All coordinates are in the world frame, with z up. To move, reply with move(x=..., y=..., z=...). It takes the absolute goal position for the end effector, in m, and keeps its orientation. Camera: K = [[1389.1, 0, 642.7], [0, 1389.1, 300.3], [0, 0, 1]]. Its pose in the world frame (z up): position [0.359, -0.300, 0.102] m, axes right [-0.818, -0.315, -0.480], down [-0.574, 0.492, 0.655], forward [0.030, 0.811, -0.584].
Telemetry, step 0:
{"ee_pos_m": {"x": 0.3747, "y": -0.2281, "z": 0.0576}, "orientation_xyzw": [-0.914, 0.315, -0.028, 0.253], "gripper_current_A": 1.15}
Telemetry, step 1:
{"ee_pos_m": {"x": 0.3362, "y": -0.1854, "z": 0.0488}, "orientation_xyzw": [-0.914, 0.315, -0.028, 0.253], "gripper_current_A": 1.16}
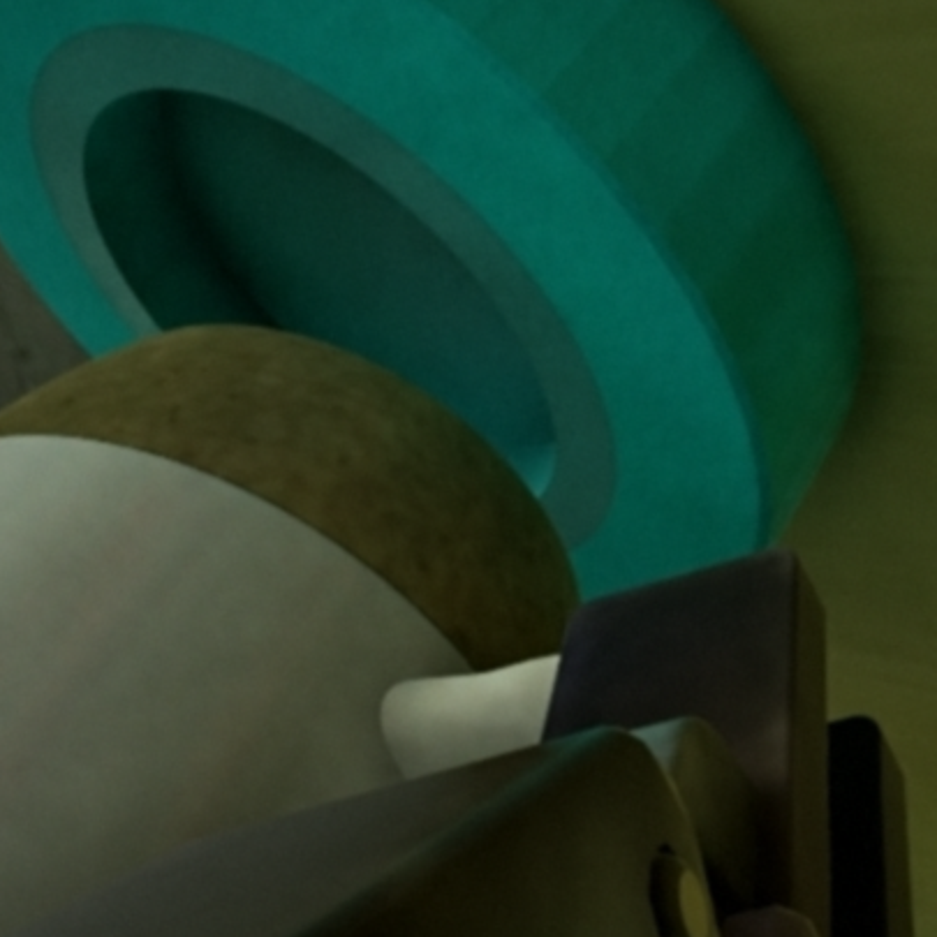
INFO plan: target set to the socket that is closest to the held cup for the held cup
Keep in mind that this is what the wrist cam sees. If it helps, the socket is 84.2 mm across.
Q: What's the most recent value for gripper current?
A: 1.16 A
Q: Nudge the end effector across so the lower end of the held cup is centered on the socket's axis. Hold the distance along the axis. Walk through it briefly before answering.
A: Now at {"x": 0.3362, "y": -0.1854, "z": 0.0488}
Move by {"x": 0.0229, "y": 0.0031, "z": 0.0000}
x: 0.3362 + 0.0229 = 0.3591
y: -0.1854 + 0.0031 = -0.1823
z: 0.0488 + 0.0000 = 0.0488
Answer: move(x=0.3591, y=-0.1823, z=0.0488)
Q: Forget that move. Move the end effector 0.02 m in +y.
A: move(x=0.3362, y=-0.1654, z=0.0488)
